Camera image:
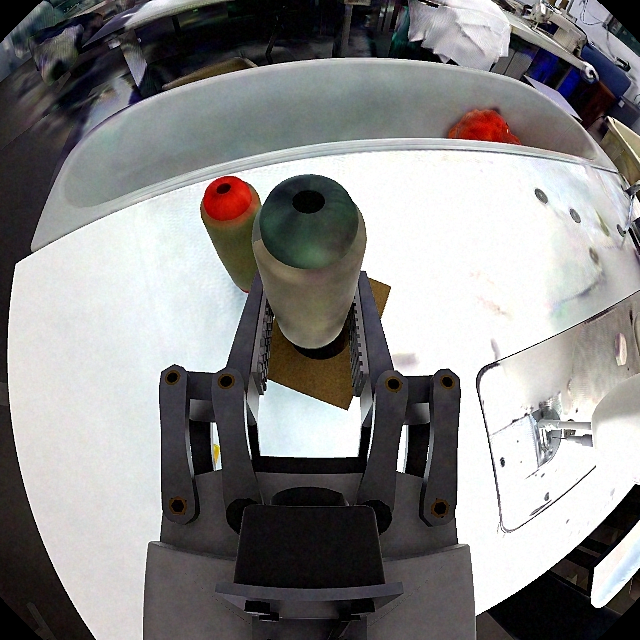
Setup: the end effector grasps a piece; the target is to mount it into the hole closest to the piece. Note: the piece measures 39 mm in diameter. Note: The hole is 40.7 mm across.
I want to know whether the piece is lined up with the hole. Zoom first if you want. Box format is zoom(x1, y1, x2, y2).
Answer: zoom(180, 180, 450, 450)
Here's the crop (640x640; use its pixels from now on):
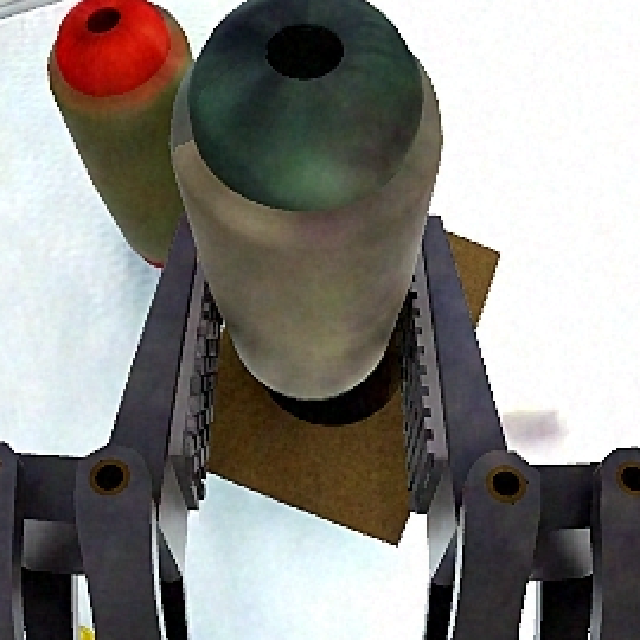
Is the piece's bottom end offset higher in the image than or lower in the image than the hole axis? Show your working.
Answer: Lower end at x=311, y=328, hole at x=331, y=348
Gap along the axis ≈ 6.4 mm
Pushed straight in, it lands at x=310, y=334
Its miss has a component of 13.9 px toward the top of the picture
Scale that way ≈ 3.69 px/mm
Offset = 13.9 / 3.69 = 3.8 mm
=> Higher
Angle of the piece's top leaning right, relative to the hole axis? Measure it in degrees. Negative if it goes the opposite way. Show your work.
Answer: Lower end at x=311, y=328
50 mm back along its center line: x=309, y=262
If it were straight, that would be at x=316, y=261
The difference has a component of 7.2 px left
At about 5.38 px/mm, that's 7.2 / 5.38 = 1.3 mm
Its top leans asin(1.3 / 50) = 1° that way, so its lower end points right
=> -1
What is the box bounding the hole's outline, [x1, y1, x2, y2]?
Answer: [254, 275, 408, 425]
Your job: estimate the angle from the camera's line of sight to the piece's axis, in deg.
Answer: 14
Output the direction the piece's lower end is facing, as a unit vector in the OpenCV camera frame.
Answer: [-0.02, 0.24, 0.97]
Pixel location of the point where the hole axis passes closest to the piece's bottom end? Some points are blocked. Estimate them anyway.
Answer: x=333, y=343
